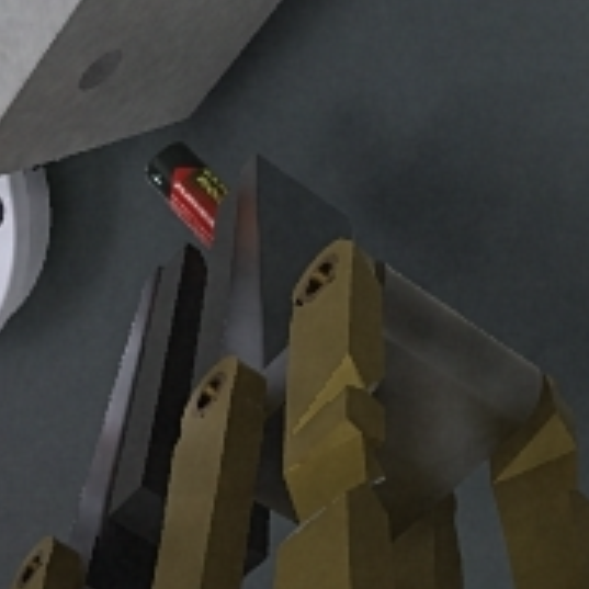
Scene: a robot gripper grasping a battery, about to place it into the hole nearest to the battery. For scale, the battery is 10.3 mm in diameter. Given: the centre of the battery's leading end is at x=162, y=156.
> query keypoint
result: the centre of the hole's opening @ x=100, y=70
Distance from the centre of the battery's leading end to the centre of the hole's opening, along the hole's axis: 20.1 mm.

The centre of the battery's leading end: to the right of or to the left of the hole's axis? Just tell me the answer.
left

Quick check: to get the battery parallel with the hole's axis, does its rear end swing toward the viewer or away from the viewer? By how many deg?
10 degrees away

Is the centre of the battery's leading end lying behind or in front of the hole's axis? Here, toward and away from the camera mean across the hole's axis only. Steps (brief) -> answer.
Leading end at x=162, y=156, hole at x=100, y=70
Gap along the axis ≈ 20.1 mm
Pushed straight in, it lands at x=96, y=82
Its miss has a component of 6.8 px away from the viewer
Scale that way ≈ 1.79 px/mm
Offset = 6.8 / 1.79 = 3.8 mm
So: behind

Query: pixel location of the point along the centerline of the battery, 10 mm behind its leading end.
x=195, y=192

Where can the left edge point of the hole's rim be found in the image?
x=79, y=89

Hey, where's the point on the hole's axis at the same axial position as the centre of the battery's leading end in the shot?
x=167, y=144

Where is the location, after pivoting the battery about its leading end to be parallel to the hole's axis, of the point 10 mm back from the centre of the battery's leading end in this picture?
x=196, y=194
